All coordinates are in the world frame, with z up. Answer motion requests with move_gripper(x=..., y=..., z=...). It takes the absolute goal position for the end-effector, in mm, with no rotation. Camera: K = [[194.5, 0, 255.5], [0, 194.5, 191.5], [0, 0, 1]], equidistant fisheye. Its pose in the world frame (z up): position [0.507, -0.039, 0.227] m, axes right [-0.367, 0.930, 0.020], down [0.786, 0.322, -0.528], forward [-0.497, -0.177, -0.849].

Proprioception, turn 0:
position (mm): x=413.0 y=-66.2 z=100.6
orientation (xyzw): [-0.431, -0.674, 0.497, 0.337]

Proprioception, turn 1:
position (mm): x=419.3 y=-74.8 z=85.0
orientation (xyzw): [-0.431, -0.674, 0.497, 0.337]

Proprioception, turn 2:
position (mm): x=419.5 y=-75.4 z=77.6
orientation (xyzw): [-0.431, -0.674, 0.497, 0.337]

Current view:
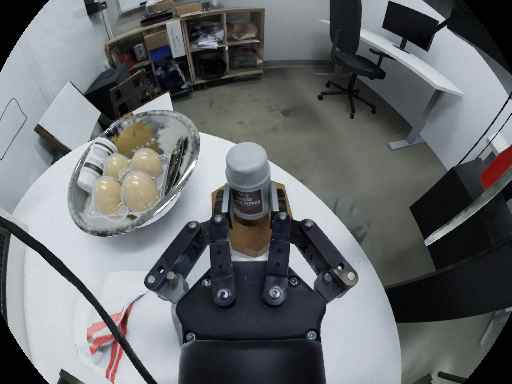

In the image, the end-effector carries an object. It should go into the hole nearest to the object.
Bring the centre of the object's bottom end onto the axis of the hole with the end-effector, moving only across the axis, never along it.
move_gripper(x=420.0, y=-76.0, z=77.6)
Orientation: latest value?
[-0.431, -0.674, 0.497, 0.337]
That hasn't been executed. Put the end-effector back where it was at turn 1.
move_gripper(x=419.3, y=-74.8, z=85.0)
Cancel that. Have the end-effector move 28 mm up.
move_gripper(x=419.5, y=-75.4, z=105.6)
